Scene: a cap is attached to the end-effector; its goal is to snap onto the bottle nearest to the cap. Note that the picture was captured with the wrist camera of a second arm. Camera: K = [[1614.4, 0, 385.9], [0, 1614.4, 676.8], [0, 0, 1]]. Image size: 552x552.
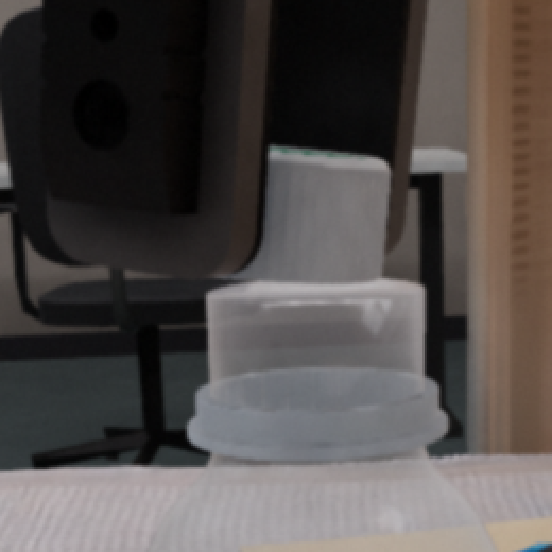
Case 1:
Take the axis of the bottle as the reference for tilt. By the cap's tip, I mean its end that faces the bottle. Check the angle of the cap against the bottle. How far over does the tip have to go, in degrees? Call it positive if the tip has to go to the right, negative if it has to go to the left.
+7°
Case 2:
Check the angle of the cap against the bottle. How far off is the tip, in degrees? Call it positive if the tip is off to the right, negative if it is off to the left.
-7°
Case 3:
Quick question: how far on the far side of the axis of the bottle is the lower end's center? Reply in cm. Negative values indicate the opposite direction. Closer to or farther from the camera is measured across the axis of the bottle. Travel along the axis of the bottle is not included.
-0.71
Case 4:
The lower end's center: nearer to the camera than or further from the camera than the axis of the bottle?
Nearer
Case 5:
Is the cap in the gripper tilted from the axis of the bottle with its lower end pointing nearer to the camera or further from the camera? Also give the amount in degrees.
Nearer, 1 deg
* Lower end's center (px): (246, 266)
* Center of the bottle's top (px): (315, 290)
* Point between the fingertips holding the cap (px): (241, 197)
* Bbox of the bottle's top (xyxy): [206, 276, 425, 305]
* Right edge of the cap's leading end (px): (381, 277)
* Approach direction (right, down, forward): [0.03, 0.94, 0.35]
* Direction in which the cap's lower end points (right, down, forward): [-0.09, 0.94, 0.33]
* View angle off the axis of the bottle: 83 deg
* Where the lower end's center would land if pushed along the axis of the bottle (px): (248, 300)
